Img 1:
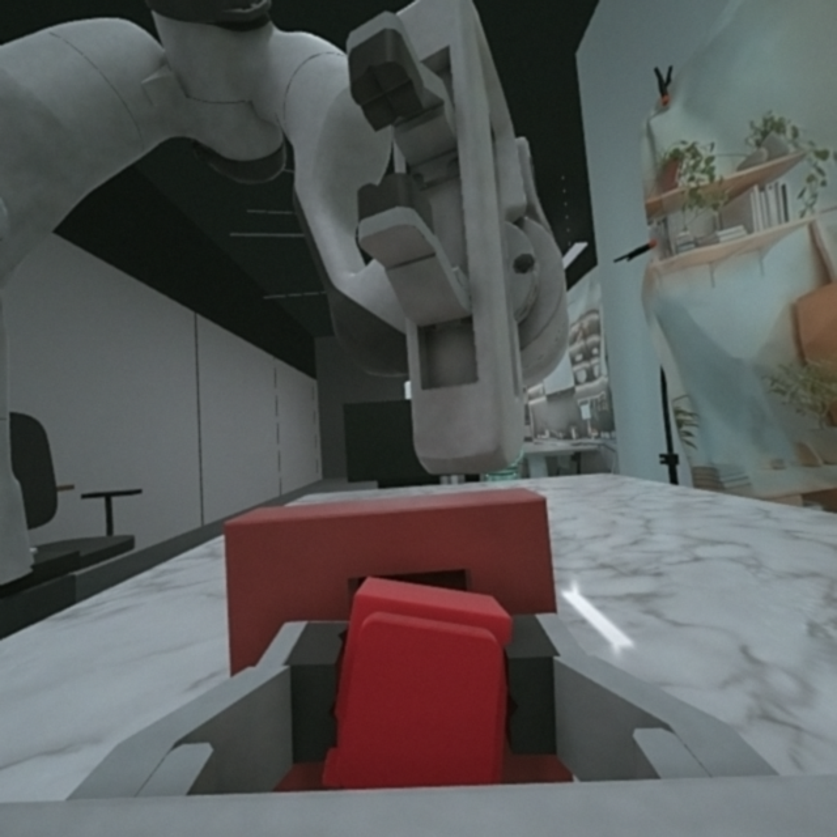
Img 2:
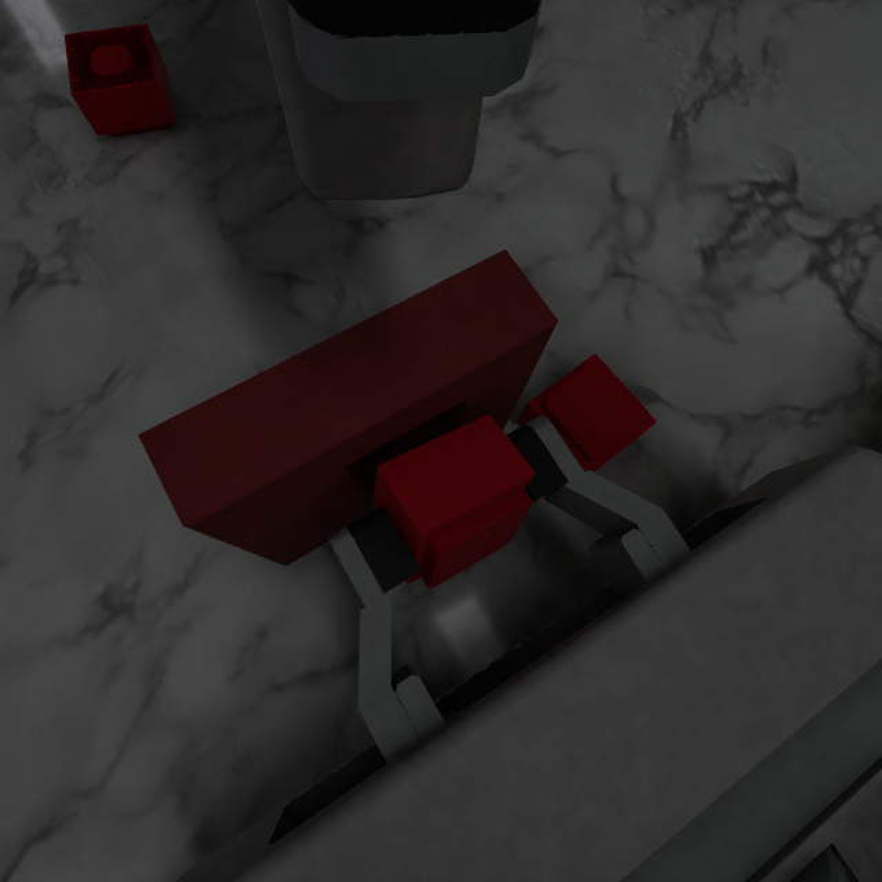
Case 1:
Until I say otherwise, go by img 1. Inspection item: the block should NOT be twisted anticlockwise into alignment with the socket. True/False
False

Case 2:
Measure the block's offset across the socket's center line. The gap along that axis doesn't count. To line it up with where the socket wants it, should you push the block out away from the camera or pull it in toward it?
Pull in

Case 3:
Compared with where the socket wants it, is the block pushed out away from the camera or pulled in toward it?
Pushed out

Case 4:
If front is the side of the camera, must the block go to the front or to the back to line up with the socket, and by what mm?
To the front, 1.0 mm.

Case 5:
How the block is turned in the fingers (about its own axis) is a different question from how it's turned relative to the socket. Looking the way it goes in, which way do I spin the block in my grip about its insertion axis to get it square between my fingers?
Counterclockwise

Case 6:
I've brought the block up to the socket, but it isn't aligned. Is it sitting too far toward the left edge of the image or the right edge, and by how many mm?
The right edge, 1.7 mm

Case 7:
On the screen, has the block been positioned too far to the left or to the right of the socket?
It has been positioned too far to the right.

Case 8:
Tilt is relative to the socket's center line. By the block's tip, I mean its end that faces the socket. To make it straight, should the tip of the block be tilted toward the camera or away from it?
The tip should be tilted 11° toward the camera.

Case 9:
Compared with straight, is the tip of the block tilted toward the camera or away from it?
The tip is tilted 11° away from the camera.

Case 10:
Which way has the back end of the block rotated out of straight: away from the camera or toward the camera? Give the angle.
Toward the camera, 11°
